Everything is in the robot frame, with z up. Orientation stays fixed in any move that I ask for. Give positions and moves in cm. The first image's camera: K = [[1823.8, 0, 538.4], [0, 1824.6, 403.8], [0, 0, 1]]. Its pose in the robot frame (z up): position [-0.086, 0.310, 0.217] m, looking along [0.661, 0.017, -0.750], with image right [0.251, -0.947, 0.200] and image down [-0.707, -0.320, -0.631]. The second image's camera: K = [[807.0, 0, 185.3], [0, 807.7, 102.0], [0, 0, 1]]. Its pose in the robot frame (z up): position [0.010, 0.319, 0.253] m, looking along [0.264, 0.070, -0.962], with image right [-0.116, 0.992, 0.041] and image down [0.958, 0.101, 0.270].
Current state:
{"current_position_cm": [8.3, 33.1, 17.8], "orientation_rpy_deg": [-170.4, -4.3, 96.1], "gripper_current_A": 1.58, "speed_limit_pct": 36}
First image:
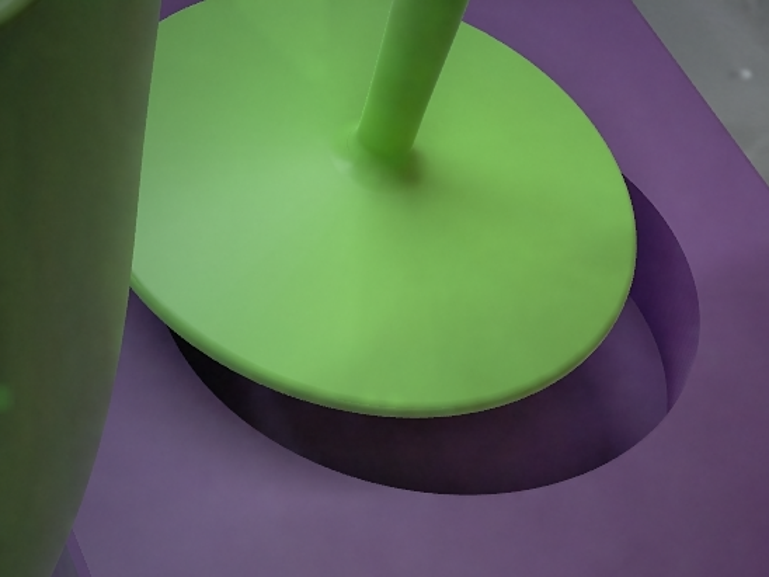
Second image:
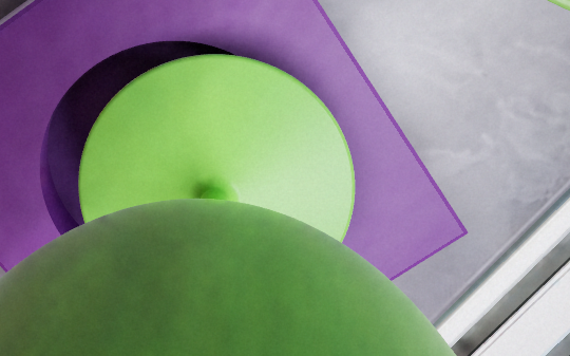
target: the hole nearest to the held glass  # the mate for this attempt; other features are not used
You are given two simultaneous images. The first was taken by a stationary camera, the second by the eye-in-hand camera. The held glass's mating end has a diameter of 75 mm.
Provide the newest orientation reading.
[-170.4, -4.3, 96.1]
